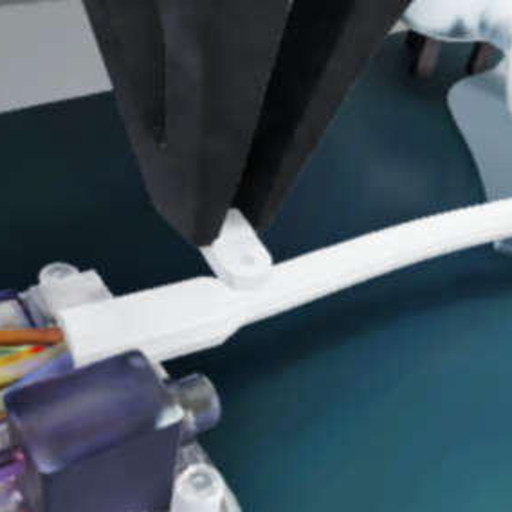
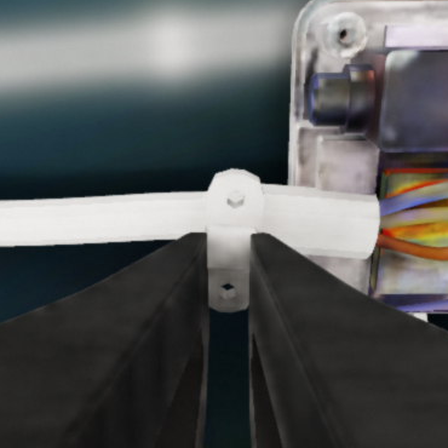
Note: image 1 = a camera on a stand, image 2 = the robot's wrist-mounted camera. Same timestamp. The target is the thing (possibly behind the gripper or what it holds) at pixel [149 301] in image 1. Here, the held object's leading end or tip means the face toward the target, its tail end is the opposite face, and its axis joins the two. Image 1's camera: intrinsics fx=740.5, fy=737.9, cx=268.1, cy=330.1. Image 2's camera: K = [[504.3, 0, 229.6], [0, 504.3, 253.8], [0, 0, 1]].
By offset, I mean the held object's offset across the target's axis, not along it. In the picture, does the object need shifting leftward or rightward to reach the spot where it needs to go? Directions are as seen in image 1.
It needs shifting leftward.
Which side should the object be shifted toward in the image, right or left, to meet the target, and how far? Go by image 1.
Left, 10.4 mm
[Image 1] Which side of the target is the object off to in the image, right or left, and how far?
Right, 10.4 mm
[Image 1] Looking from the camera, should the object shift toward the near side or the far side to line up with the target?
Near side
